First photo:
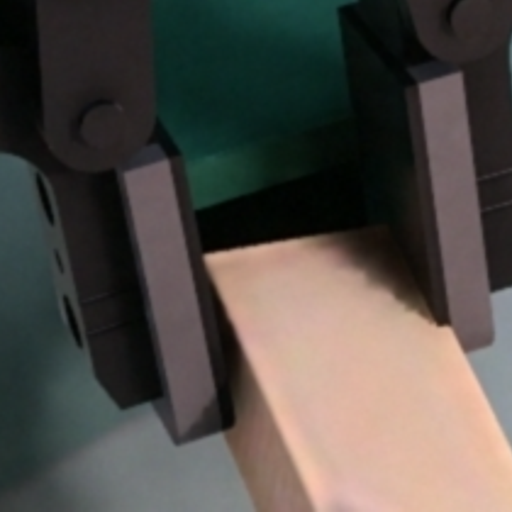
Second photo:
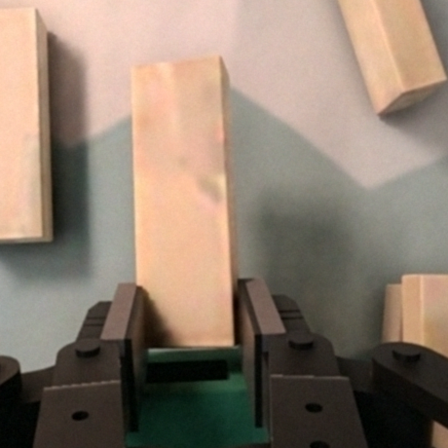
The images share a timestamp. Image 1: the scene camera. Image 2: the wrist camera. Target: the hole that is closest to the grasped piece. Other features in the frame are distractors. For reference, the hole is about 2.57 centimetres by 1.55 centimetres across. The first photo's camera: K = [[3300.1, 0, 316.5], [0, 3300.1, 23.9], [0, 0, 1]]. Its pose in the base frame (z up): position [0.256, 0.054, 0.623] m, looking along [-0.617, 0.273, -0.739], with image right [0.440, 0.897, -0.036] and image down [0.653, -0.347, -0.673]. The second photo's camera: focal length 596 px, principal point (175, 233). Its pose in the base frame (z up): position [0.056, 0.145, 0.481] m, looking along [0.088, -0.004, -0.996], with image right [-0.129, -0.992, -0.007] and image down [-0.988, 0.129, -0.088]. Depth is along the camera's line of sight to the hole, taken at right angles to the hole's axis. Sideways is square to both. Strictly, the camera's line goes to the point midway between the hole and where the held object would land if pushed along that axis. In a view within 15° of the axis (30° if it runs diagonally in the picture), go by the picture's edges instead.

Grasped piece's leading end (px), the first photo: (288, 275)
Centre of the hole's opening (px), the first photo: (298, 231)
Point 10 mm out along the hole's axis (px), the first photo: (328, 282)
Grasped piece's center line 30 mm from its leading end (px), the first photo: (384, 483)
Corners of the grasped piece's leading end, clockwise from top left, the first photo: (198, 251), (399, 217), (373, 298), (177, 333)
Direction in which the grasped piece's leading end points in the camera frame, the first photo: [-0.36, -0.71, 0.61]
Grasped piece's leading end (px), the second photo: (191, 346)
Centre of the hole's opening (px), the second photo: (178, 371)
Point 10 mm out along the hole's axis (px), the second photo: (177, 333)
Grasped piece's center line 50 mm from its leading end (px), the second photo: (184, 158)
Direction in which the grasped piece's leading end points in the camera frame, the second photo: [0.04, 0.99, -0.13]
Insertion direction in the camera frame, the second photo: [0.04, 0.99, 0.12]
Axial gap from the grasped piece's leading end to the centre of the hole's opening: 6.3 mm
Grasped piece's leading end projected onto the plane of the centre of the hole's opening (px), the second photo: (192, 370)
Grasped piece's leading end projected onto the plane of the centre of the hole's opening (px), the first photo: (269, 243)
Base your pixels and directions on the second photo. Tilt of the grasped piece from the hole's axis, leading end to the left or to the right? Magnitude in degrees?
Left, 0.4°
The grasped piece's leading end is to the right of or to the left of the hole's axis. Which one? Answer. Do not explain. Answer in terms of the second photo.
Right
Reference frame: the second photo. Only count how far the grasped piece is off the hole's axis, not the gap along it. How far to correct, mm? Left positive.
3.6 mm
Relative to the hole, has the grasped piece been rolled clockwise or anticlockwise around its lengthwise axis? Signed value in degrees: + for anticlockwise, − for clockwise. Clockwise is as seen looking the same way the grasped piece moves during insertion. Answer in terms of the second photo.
-12.9
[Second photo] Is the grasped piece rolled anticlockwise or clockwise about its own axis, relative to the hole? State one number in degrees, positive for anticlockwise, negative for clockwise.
-12.9
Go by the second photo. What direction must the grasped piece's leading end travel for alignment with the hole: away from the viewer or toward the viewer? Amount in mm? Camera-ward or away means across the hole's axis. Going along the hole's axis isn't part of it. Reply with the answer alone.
Toward, 0.4 mm
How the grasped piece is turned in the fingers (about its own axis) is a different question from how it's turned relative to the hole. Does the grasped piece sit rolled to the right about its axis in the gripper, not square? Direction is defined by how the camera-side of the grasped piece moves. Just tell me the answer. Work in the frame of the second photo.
No
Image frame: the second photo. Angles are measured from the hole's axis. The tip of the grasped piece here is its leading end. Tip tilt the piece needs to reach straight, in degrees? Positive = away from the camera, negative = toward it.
+14.3°
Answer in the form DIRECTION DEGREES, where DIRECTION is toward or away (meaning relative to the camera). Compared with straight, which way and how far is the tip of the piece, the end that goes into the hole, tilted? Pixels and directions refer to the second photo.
toward 14.3
